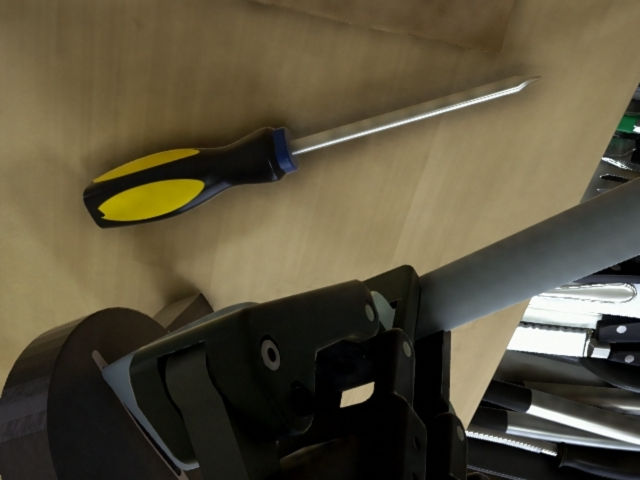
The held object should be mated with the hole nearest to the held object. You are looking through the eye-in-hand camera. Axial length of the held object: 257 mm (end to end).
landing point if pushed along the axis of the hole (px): [134, 425]
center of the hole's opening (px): [143, 422]
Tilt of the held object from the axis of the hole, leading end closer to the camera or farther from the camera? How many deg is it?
farther, 1 degree
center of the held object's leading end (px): [141, 423]
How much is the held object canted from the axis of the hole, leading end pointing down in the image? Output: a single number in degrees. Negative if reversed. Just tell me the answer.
+5
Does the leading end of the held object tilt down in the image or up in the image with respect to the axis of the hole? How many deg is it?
down, 5 degrees
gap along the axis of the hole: 3.1 mm
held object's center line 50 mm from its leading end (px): [247, 379]
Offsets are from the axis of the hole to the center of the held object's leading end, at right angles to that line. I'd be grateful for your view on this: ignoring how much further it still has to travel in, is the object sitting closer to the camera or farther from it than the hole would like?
closer
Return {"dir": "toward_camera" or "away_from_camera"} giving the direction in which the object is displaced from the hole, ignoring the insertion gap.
{"dir": "toward_camera"}
